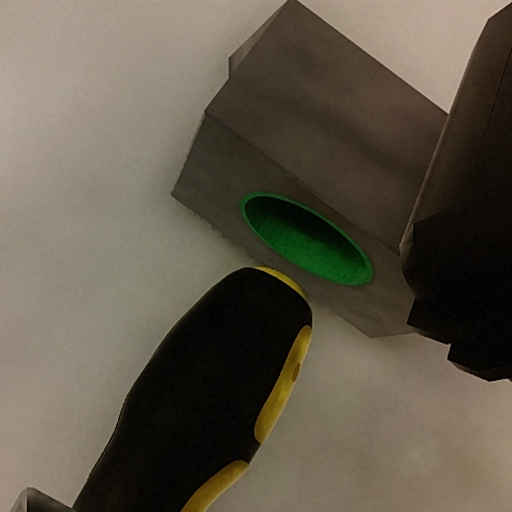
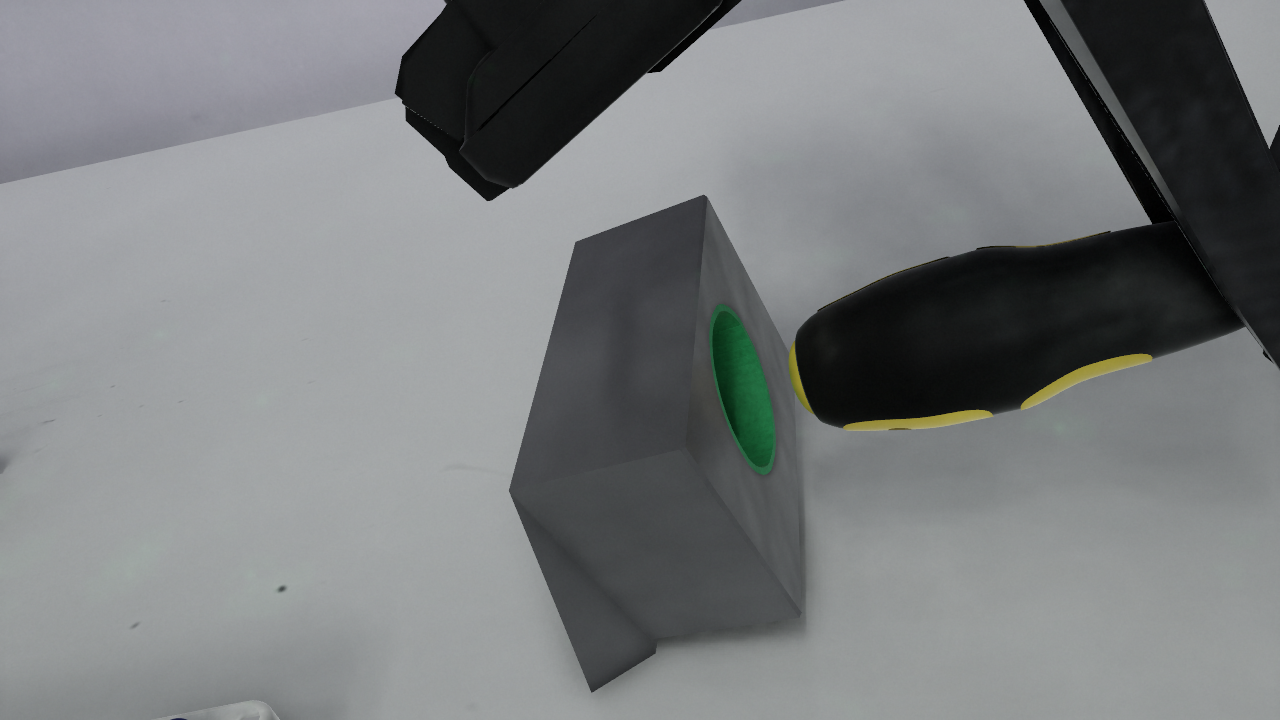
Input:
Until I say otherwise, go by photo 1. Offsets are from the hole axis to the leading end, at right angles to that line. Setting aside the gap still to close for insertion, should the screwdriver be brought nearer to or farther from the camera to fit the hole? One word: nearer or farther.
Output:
nearer

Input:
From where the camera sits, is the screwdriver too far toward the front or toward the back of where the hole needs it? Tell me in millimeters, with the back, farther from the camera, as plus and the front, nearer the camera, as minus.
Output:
+2.5 mm

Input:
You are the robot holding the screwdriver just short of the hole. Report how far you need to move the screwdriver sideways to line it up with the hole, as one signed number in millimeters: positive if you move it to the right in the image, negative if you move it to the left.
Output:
-0.9 mm

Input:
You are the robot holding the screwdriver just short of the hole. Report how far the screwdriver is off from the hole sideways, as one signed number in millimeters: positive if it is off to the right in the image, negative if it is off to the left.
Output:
+0.9 mm

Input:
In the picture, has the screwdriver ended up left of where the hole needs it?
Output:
No
